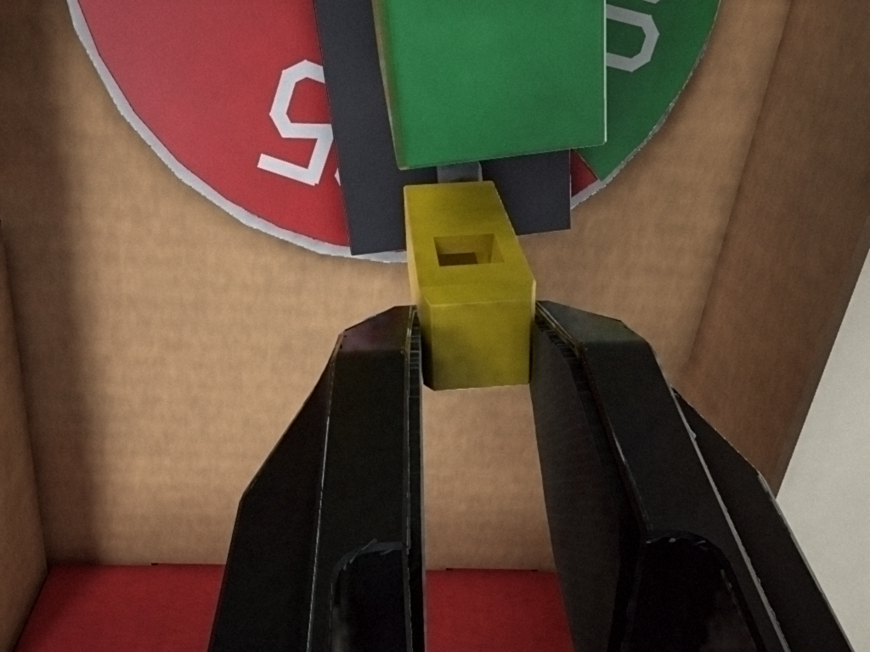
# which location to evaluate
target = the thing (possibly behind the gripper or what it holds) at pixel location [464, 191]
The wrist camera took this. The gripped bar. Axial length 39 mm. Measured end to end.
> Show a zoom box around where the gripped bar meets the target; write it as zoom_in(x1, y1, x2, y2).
zoom_in(340, 140, 560, 360)
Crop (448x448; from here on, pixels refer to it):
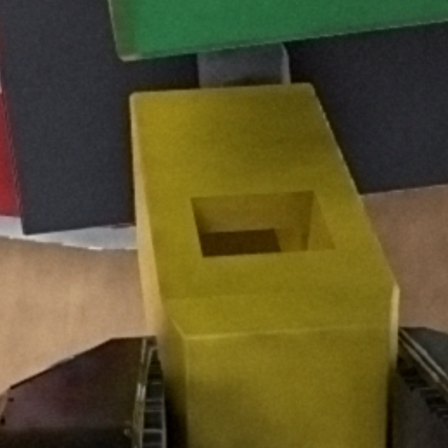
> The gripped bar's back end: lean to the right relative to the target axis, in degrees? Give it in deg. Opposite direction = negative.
-1
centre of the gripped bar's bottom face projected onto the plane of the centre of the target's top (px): [220, 161]
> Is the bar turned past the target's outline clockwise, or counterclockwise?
clockwise
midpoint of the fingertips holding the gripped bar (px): [267, 363]
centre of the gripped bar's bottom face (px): [223, 171]
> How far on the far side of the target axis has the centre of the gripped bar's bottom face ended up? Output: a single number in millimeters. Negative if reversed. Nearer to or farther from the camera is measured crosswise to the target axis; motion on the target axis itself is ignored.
+4
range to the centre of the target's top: 13.8 cm
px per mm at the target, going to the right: 12.8
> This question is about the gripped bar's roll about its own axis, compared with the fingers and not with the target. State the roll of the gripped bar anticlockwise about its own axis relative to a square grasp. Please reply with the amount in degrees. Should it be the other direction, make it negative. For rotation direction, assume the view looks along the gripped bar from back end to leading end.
+1
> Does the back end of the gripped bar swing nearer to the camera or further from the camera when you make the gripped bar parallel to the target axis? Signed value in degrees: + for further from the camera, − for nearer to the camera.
-1
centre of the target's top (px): [253, 105]
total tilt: 1 degree
